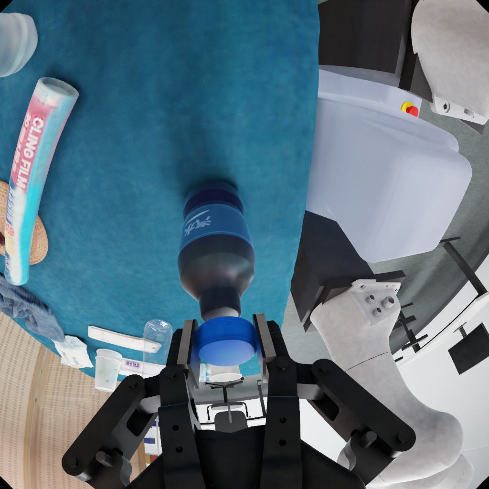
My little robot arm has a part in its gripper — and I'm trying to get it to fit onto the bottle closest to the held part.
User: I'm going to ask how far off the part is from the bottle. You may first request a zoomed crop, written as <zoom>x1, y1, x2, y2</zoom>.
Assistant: <zoom>170, 280, 270, 380</zoom>
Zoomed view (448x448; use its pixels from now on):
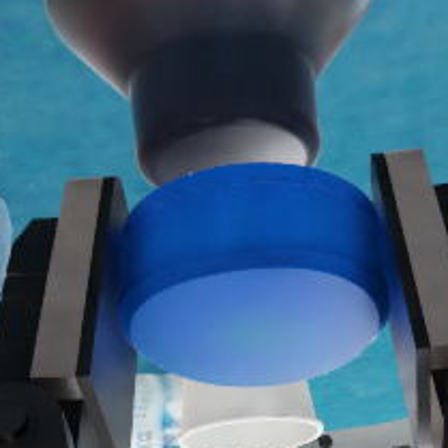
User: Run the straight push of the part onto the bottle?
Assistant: Not yet. Tilt the part's back end 2 deg right and 11 deg farther from the camera, pivoting on its leading end. Move the part 1.8 mm left and 8.5 mm farther from the camera. Then slide it straight on.
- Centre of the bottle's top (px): [229, 165]
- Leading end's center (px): [251, 239]
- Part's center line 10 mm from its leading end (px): [256, 300]
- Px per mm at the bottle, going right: 6.7
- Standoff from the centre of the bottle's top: 16.8 mm
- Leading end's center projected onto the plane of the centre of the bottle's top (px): [239, 135]
